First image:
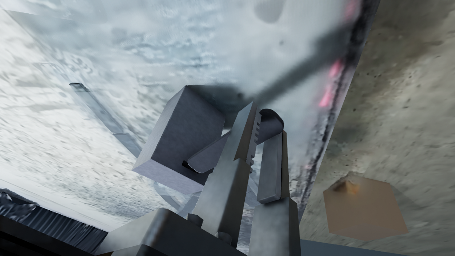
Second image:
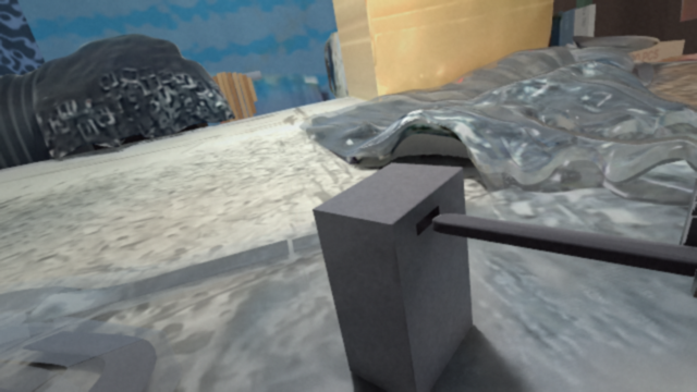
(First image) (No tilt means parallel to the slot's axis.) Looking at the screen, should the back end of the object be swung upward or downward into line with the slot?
downward
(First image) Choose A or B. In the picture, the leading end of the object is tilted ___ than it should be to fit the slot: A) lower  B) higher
A
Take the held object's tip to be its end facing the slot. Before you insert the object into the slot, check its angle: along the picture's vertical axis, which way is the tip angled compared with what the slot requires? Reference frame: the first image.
Down
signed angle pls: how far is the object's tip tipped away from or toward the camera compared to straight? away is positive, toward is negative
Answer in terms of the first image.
+2°
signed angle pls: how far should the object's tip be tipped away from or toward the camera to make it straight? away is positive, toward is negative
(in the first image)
-2°
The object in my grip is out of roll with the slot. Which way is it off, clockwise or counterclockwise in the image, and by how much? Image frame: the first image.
Clockwise, by 14°.
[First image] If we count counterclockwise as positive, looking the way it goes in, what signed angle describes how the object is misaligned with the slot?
-14°
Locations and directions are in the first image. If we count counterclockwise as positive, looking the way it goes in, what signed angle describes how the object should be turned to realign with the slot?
14°
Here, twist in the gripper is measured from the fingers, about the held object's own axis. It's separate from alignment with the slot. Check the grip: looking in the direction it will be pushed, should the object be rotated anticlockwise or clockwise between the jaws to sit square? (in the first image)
It should be rotated anticlockwise between the jaws.
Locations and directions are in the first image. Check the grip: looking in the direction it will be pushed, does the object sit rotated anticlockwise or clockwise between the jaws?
It sits rotated clockwise between the jaws.
